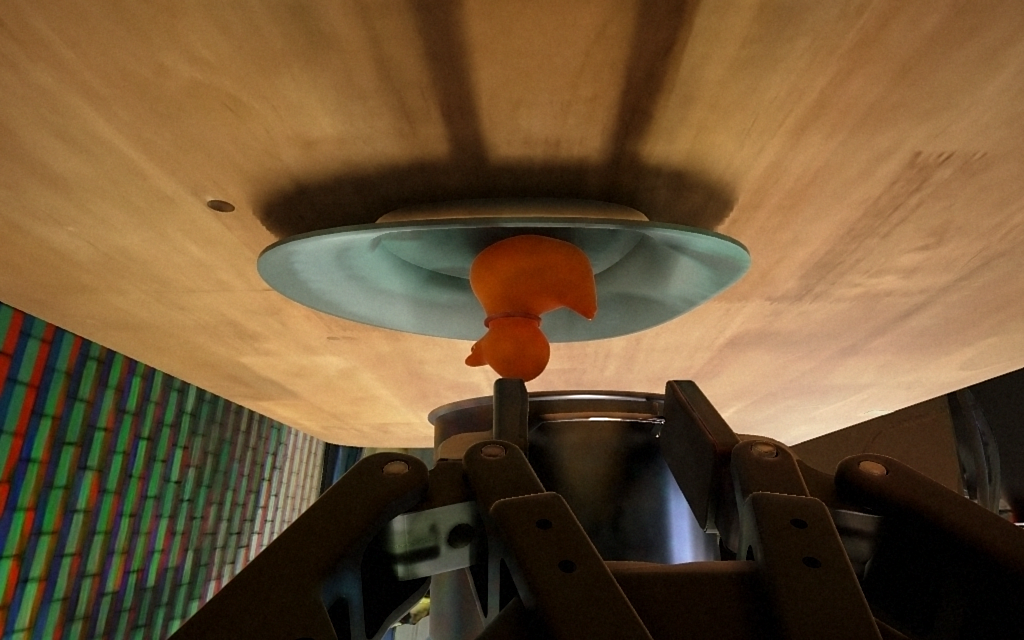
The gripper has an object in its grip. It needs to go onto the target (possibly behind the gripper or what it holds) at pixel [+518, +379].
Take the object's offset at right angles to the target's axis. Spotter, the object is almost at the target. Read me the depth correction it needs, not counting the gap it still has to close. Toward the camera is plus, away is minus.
-9 mm
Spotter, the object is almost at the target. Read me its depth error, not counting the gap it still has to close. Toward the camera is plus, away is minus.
+9 mm
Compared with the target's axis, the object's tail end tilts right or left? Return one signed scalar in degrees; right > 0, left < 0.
0
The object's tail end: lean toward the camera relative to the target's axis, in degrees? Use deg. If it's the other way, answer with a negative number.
-1
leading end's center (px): [568, 416]
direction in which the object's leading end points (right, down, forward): [-0.01, -0.95, 0.30]
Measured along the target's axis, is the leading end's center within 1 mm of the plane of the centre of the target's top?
no
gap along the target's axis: 15 mm
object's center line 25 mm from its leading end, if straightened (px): [570, 491]
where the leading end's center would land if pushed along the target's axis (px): [567, 373]
